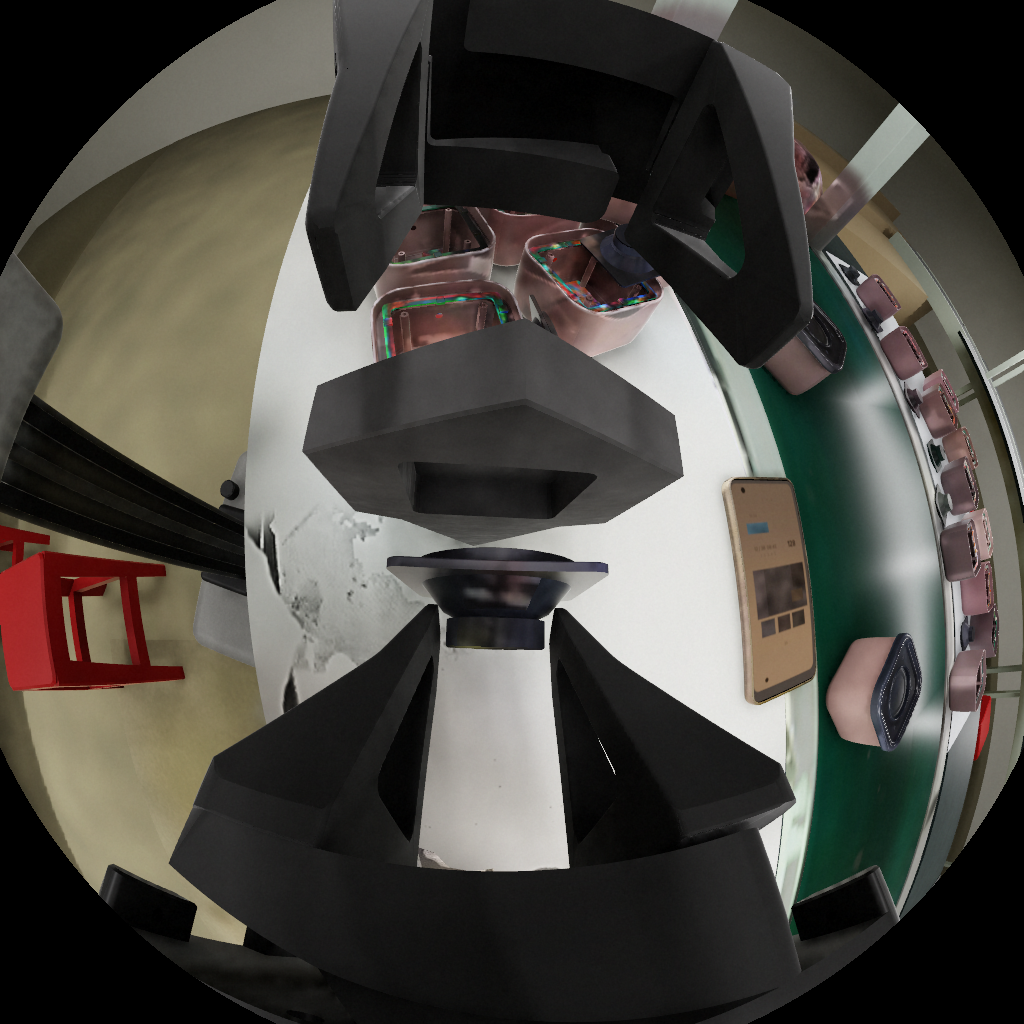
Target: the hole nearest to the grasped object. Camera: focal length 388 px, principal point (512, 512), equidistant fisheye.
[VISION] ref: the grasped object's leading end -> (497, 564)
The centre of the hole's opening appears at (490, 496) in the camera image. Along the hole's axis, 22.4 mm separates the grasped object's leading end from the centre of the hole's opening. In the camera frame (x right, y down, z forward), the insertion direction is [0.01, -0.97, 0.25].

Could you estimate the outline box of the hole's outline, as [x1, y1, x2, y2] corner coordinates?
[395, 460, 601, 519]
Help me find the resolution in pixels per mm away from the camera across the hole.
0.9
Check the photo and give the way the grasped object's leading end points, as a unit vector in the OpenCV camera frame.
[0.02, -0.94, 0.35]
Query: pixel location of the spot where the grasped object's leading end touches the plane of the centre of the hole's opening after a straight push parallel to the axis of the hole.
(498, 491)
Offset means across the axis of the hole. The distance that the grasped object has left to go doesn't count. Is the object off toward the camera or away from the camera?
toward the camera
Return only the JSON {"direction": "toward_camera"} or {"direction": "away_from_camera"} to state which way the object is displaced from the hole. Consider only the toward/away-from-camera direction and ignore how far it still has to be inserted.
{"direction": "toward_camera"}
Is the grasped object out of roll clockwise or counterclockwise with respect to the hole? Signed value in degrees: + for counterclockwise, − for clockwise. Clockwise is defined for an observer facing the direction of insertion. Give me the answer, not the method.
6
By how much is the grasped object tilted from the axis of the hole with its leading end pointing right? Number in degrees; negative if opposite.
1
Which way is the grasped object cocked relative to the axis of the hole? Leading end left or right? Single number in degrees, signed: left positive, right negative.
-1
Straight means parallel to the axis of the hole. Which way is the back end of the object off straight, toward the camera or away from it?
Toward the camera, by 6°.
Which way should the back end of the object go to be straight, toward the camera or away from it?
Away from the camera, by 6°.
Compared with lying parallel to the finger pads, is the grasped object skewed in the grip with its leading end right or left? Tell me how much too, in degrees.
0 degrees
